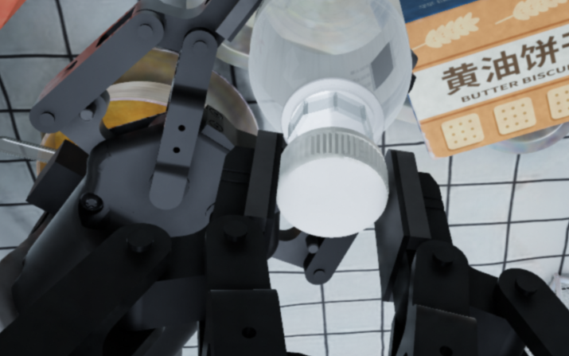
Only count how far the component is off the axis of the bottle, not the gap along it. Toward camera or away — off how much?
1.5 mm away from the camera.
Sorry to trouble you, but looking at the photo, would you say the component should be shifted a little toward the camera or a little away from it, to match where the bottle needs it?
toward
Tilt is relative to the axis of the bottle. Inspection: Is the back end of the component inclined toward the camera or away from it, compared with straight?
The back end is inclined 3.2° away from the camera.
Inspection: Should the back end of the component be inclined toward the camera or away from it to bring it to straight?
The back end should be inclined 3.2° toward the camera.
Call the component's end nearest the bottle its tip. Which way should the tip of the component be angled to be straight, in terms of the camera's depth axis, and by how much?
Away from the camera, 3.2°
